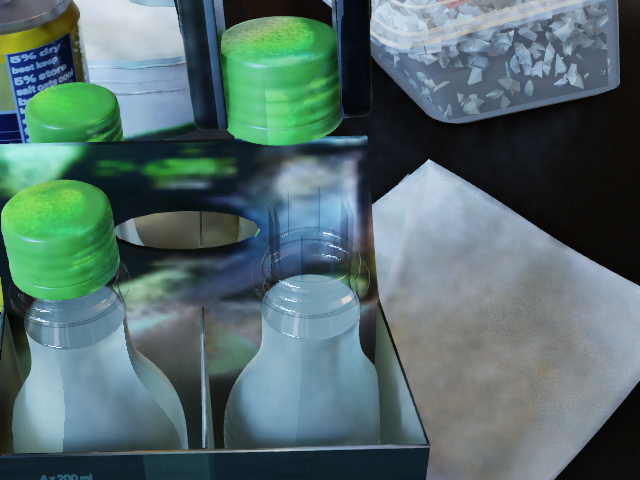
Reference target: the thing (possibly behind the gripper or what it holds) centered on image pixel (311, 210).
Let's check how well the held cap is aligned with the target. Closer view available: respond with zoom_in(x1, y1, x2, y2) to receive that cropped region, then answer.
zoom_in(80, 0, 440, 360)
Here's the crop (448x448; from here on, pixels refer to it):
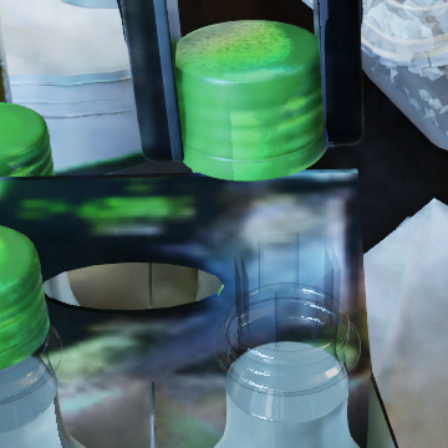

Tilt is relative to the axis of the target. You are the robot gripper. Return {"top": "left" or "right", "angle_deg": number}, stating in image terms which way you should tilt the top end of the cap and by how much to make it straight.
{"top": "right", "angle_deg": 1.5}
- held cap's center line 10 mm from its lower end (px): (249, 90)
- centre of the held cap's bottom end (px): (251, 145)
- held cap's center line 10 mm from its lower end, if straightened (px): (250, 92)

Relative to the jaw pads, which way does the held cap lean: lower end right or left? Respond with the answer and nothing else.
left

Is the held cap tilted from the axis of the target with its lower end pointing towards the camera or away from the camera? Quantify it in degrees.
4.0° towards

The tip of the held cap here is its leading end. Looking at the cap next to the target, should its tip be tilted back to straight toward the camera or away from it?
Its tip should be tilted back away from the camera.
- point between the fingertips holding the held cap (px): (253, 128)
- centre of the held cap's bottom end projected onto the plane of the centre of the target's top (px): (254, 294)
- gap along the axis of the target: 32 mm

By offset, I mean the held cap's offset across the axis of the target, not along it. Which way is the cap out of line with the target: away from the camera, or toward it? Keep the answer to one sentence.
It is out of line toward the camera.

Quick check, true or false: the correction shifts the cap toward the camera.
False
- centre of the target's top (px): (287, 261)
